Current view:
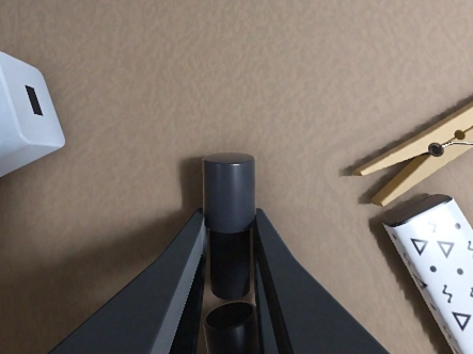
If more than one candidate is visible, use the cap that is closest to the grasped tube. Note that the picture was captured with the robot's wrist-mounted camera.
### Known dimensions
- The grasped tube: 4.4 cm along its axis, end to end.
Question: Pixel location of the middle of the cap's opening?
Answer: [229, 314]

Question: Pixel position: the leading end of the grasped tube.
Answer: [230, 286]

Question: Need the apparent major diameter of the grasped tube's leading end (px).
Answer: 40 px

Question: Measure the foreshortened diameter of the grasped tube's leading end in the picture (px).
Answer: 27 px

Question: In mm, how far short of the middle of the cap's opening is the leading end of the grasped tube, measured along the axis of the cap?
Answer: 7 mm

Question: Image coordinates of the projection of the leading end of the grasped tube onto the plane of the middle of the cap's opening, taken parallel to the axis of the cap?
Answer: [234, 308]

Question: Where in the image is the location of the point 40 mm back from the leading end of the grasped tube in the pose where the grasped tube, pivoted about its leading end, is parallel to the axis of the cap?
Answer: [208, 166]

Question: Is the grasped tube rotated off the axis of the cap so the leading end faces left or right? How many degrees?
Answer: Left, 9.4 degrees

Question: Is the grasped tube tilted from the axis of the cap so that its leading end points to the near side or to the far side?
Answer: Far side

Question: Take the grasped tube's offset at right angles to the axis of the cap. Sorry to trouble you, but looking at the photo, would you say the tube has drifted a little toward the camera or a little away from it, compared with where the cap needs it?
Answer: away

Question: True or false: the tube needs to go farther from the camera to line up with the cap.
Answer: False
